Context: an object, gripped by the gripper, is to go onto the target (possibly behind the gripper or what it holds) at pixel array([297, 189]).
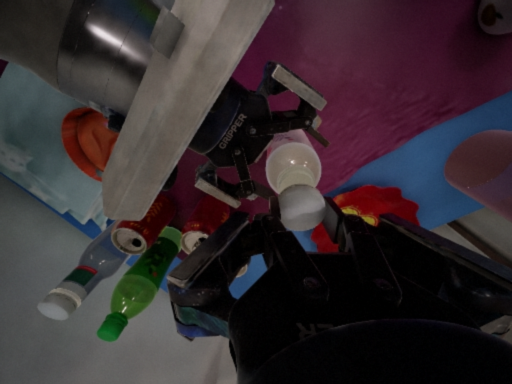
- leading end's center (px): (299, 204)
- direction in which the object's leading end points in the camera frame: [0.06, -0.47, 0.88]
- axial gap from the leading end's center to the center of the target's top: 31.8 mm
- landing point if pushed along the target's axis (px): (294, 187)
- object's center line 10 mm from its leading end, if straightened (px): (300, 211)
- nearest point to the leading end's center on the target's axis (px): (301, 207)
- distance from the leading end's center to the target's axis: 3.5 mm
